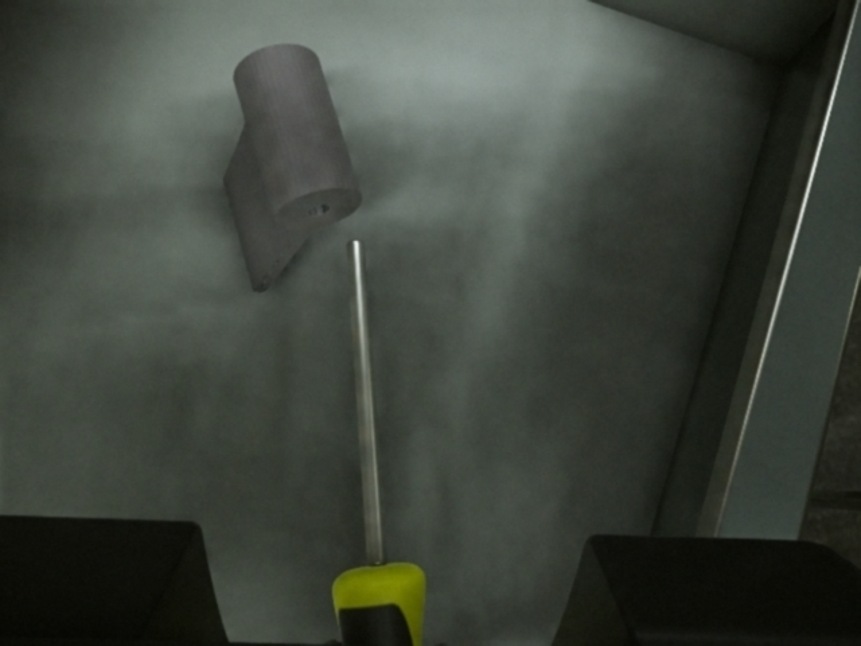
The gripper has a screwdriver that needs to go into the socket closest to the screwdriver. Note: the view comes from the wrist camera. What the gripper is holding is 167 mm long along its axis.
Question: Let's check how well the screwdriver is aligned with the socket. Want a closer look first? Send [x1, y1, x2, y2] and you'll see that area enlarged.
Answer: [270, 170, 450, 350]
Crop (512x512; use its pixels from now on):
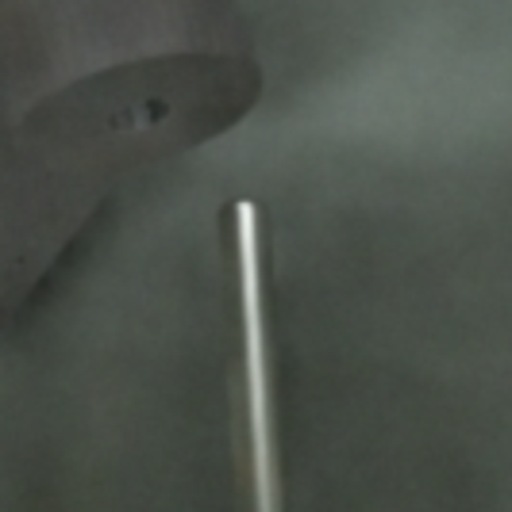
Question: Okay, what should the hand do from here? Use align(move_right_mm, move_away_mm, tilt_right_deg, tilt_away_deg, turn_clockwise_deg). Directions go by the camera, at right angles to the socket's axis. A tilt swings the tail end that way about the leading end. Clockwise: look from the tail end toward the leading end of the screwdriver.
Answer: align(-6.4, -8.7, 12, 4, 0)
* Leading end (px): [242, 204]
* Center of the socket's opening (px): [138, 115]
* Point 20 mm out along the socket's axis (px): [203, 330]
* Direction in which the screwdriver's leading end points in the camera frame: [-0.10, -0.96, 0.28]
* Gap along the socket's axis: 7.1 mm
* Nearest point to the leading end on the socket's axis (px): [161, 191]
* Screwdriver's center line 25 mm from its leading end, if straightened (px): [324, 464]
